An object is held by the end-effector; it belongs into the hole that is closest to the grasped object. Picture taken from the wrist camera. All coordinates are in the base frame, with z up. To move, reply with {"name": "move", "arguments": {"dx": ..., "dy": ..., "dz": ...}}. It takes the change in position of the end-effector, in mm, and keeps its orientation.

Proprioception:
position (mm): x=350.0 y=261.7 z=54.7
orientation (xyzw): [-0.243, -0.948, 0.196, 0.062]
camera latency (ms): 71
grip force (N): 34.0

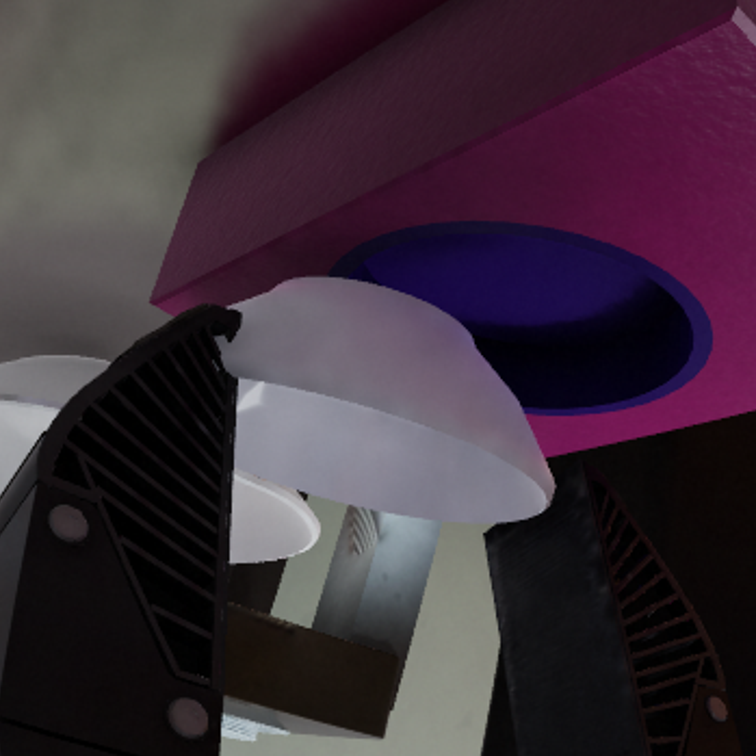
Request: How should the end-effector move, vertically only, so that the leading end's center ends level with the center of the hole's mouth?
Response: {"name": "move", "arguments": {"dx": 0.0, "dy": 0.0, "dz": -7.2}}
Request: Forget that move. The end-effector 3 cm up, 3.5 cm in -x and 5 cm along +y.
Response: {"name": "move", "arguments": {"dx": -35.0, "dy": 50.0, "dz": 30.0}}
